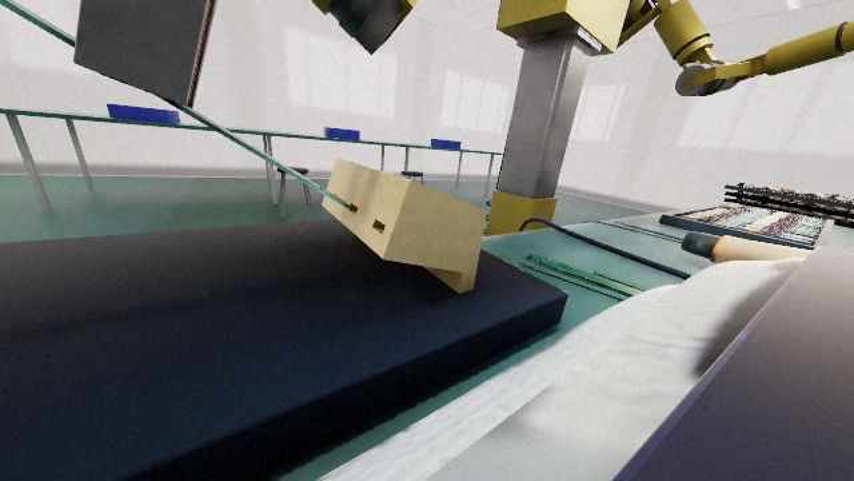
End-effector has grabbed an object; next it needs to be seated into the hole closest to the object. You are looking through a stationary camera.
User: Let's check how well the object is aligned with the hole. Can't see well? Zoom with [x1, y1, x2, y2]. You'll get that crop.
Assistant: [280, 150, 420, 290]
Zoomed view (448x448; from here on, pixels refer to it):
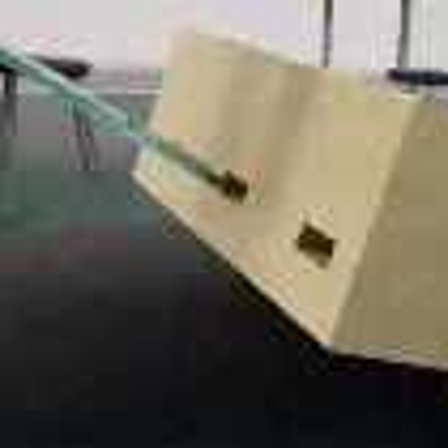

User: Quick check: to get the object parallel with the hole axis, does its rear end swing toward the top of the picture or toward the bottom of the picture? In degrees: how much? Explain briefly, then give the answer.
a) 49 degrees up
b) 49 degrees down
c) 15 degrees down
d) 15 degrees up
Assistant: Leading end at (215, 178)
30 mm back along its center line: (32, 69)
If it were straight, that would be at (10, 120)
The difference has a component of 55.1 px toward the top of the picture
At about 7.28 px/mm, that's 55.1 / 7.28 = 7.6 mm
Its rear end leans asin(7.6 / 30) = 15° that way, so its leading end points toward the bottom of the picture
Answer: c
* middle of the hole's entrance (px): (233, 189)
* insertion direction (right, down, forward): [0.76, 0.19, 0.63]
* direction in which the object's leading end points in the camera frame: [0.65, 0.42, 0.63]
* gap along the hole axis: 2.8 mm
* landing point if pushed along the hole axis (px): (231, 182)
